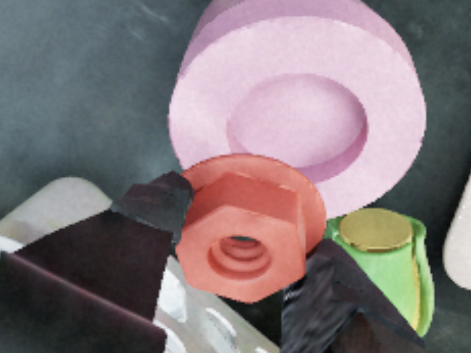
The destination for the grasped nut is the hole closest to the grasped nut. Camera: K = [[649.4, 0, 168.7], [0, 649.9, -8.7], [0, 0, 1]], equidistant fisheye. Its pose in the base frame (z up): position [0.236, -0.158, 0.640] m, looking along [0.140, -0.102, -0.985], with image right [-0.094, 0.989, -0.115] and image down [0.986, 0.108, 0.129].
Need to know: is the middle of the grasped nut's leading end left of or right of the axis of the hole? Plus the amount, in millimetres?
Left, 11.2 mm

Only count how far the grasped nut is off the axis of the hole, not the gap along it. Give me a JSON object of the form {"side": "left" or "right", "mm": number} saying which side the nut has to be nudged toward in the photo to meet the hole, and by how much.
{"side": "right", "mm": 11.2}

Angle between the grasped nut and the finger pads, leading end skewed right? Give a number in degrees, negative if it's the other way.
0

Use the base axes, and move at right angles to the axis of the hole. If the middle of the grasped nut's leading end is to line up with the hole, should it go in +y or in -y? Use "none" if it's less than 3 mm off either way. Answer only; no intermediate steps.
+y

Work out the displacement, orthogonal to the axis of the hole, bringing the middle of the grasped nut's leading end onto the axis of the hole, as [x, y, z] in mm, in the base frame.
[-0.7, 11.2, 0.4]

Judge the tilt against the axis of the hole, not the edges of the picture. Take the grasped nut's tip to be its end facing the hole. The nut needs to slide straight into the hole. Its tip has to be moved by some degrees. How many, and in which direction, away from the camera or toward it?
4 degrees, toward the camera.

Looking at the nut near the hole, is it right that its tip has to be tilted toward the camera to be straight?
Yes

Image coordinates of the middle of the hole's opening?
[297, 133]

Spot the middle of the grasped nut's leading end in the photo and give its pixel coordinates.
[243, 217]

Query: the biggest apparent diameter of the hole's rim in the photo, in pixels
142 px

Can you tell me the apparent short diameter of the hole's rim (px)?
112 px

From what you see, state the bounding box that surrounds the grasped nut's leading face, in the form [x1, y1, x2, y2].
[163, 151, 326, 273]

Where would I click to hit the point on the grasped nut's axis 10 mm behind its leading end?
[240, 249]

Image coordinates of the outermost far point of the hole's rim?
[293, 185]

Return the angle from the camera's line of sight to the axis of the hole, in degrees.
38 degrees

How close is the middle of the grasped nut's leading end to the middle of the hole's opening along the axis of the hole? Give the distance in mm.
30.5 mm

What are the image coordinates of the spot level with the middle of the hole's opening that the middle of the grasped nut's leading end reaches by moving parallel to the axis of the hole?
[252, 130]
